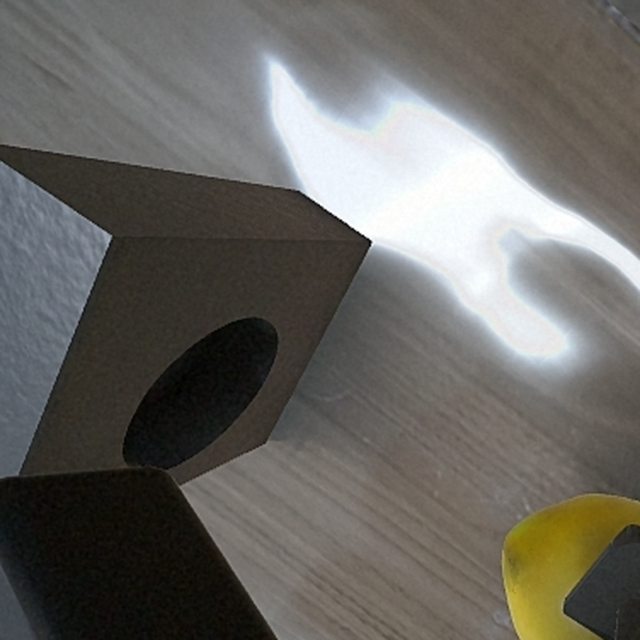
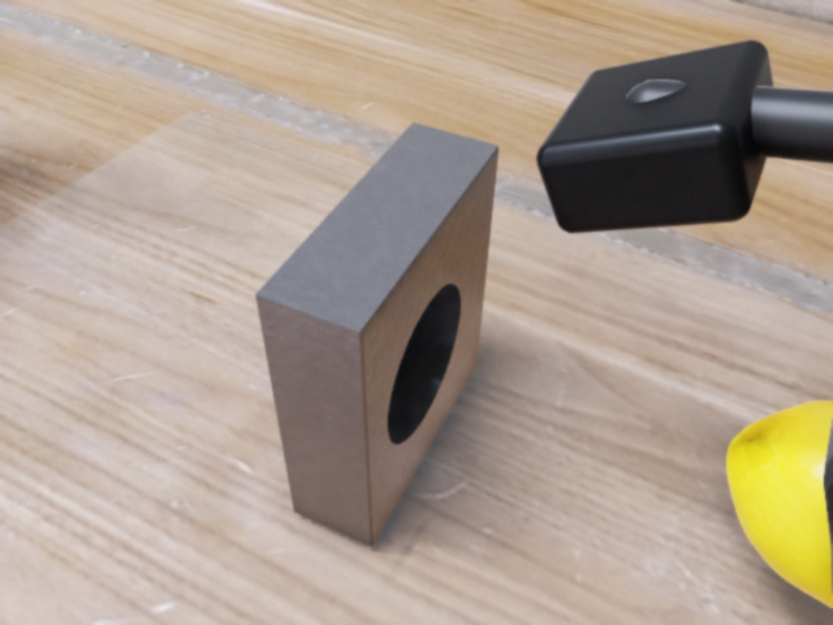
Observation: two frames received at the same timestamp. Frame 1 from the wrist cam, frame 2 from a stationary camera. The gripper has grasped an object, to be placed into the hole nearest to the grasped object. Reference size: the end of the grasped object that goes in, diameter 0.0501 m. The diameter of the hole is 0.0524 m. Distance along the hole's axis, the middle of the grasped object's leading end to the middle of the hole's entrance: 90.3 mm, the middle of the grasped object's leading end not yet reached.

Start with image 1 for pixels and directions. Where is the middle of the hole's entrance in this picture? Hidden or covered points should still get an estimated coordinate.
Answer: (209, 395)
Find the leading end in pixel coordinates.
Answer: (507, 536)
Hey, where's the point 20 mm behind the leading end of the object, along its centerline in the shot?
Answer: (566, 568)
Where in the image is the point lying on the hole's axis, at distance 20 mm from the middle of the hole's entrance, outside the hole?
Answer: (270, 436)
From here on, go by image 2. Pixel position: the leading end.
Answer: (730, 444)
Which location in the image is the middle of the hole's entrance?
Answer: (426, 364)
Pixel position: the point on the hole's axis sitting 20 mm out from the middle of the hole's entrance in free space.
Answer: (486, 386)
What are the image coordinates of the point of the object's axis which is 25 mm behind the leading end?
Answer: (814, 486)
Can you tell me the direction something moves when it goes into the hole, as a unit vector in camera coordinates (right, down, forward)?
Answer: [-0.90, -0.32, 0.30]
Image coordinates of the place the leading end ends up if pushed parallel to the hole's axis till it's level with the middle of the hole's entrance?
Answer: (444, 341)
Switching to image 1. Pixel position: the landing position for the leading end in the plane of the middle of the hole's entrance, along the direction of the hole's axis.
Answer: (234, 354)
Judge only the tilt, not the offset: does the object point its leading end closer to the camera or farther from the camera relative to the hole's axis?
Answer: Closer
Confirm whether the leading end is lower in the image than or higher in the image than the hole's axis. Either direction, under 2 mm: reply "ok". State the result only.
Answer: Higher
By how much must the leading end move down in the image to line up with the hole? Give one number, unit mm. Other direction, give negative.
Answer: 13
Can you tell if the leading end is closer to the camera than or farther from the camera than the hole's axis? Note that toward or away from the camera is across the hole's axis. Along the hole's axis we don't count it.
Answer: Closer
